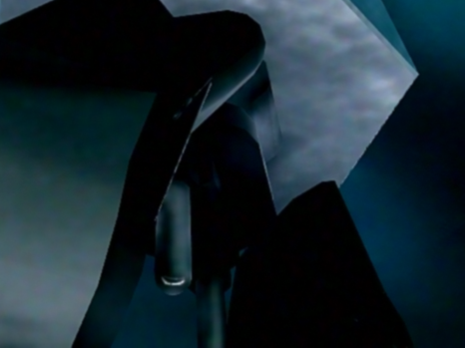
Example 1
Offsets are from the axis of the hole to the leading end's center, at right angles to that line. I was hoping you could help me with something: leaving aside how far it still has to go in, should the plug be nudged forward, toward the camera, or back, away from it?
forward
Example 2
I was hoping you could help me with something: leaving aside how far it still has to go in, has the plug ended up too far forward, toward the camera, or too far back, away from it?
back
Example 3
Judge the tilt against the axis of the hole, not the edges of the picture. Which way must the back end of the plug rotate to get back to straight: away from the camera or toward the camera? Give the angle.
Away from the camera, 7°
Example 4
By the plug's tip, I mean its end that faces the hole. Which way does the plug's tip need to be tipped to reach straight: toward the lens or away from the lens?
Toward the lens, by 7°.
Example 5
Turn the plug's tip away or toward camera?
toward
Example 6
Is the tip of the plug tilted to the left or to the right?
The tip is tilted to the left.
